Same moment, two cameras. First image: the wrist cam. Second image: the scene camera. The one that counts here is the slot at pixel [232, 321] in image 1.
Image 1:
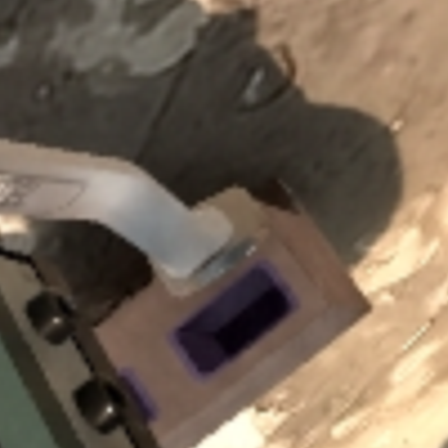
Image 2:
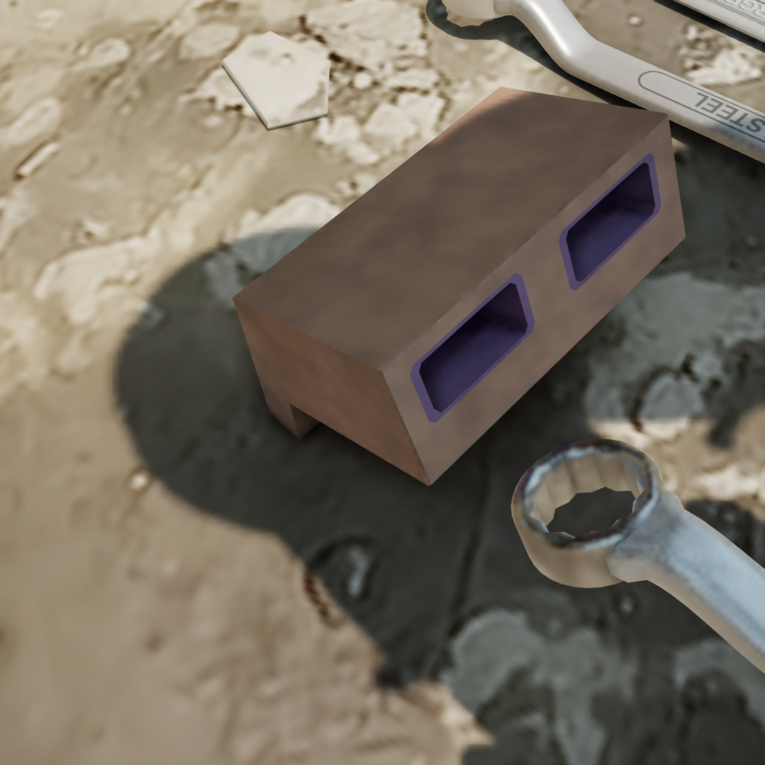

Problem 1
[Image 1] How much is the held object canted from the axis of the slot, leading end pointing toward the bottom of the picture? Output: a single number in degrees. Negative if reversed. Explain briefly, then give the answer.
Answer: Leading end at (225, 242)
50 mm back along its center line: (151, 241)
If it were straight, that would be at (141, 222)
The difference has a component of 17.2 px toward the bottom of the picture
At about 5.42 px/mm, that's 17.2 / 5.42 = 3.2 mm
Its rear end leans asin(3.2 / 50) = 4° that way, so its leading end points toward the top of the picture
So: -4
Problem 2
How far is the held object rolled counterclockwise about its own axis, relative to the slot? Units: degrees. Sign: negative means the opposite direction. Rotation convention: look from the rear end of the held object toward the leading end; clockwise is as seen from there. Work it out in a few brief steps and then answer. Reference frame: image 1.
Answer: Across its leading end, its midline runs from (211, 222) to (240, 261)
Matched to the slot, that would run from (211, 223) to (240, 261)
So it's rolled about 0°
So: 0
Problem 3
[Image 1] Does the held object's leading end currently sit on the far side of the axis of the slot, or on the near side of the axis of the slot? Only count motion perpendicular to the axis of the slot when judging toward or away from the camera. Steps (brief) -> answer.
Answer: Image 1: leading end at (225, 242), slot at (232, 321)
Image 2: leading end at (535, 485), slot at (475, 347)
Let g be the gap along the axis, d the offset away from image 1's camera, and s the offset downward in image 1
s ≈ -17.9 mm
In image 1 it looks 2.2 mm out along the axis: 0.31 g + 0.95 d + 0.09 s = 2.2
In image 2 it looks 19.6 mm out along the axis: 0.77 g + 0.63 d - 0.11 s = 19.6
Solving: g = 26.8 mm, d = -4.7 mm
So: Near side
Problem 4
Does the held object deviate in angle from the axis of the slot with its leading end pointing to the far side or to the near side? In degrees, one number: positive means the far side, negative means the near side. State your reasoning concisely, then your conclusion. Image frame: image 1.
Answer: If it were straight, the held object would be seen about 19° from end-on
It's seen about 16° from end-on
Its rear end leans 19 - 16 = 3° to the near side, so its leading end points to the far side
So: 3
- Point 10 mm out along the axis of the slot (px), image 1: (219, 320)
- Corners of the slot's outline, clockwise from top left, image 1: (172, 333), (260, 262), (294, 307), (203, 378)
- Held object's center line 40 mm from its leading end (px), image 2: (734, 577)
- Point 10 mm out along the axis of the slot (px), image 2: (513, 363)
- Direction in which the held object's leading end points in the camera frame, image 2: [-0.63, -0.26, 0.73]
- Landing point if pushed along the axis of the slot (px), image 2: (434, 431)
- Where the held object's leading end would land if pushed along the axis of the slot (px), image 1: (260, 250)
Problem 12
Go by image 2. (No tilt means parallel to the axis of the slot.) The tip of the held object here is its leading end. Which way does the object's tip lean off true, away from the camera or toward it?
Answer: Away
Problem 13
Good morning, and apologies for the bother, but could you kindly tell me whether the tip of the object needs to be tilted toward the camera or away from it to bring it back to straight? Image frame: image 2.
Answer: Toward
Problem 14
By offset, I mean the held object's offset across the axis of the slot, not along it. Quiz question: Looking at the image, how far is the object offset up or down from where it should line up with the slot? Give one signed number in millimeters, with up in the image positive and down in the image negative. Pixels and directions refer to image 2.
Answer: -18.5 mm
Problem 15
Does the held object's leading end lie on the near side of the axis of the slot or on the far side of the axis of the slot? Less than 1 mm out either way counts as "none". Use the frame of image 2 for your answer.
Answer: none
